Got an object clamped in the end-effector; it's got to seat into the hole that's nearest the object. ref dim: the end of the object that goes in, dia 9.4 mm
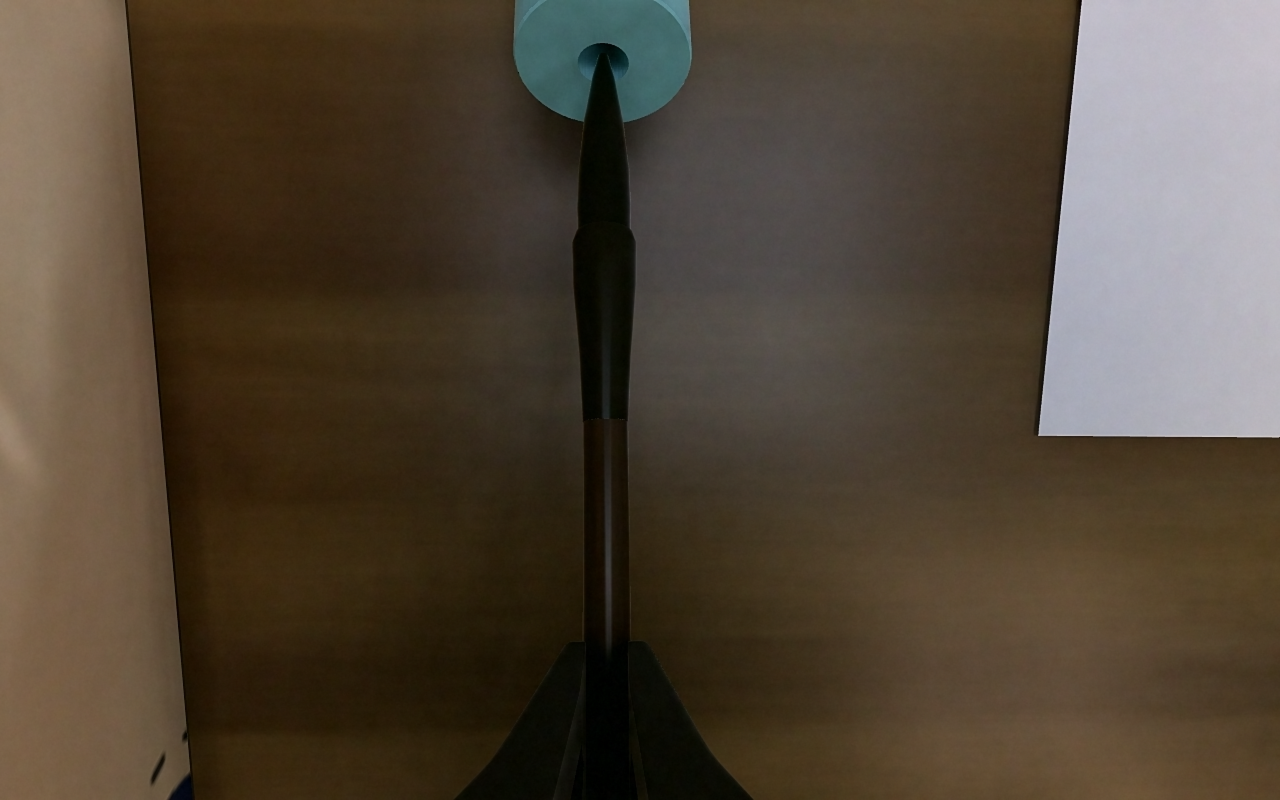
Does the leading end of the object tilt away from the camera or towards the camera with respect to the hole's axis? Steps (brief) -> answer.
If it were straight, the object would be seen about 45° from end-on
It's seen about 51° from end-on
Its rear end leans 51 - 45 = 6° away from the camera, so its leading end points towards the camera
Answer: towards
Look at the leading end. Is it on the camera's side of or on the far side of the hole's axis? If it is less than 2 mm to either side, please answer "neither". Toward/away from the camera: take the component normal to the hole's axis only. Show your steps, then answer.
Leading end at (603, 53), hole at (603, 63)
Gap along the axis ≈ 1.8 mm
Pushed straight in, it lands at (603, 46)
Its miss has a component of 17.7 px towards the camera
Scale that way ≈ 3.99 px/mm
Offset = 17.7 / 3.99 = 4.4 mm
Answer: camera's side
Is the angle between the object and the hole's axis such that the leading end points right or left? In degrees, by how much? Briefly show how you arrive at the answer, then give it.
Leading end at (603, 53)
50 mm back along its center line: (604, 296)
If it were straight, that would be at (605, 286)
The difference has a component of 0.4 px left
At about 5.64 px/mm, that's 0.4 / 5.64 = 0.1 mm
Its rear end leans asin(0.1 / 50) = 0° that way
Answer: 0°
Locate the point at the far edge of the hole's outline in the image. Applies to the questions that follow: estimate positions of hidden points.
(603, 83)
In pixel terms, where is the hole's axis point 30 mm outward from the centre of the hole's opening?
(604, 192)
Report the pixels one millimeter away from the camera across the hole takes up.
3.9
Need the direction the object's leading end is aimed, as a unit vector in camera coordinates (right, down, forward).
[-0.02, -0.98, 0.19]
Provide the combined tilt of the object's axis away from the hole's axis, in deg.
5
